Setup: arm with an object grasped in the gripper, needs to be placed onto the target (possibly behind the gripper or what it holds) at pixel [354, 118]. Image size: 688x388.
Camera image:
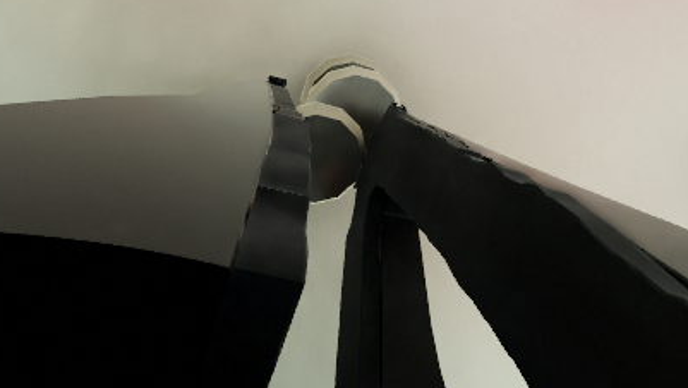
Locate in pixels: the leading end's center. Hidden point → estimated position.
(313, 149)
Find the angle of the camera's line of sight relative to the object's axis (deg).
20.6°
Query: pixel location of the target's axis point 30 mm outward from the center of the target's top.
(388, 178)
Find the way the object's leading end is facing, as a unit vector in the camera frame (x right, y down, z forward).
[-0.04, -0.33, 0.94]
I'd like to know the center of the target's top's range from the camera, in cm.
9.1 cm
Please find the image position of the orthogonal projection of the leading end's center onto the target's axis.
(356, 121)
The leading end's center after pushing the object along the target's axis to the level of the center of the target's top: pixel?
(313, 145)
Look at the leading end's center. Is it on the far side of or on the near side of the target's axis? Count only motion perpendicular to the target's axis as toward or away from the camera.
Far side
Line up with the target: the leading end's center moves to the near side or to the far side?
Near side
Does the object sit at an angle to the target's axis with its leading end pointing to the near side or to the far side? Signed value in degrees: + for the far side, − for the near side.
-4.2
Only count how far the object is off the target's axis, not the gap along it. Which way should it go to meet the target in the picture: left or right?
Right
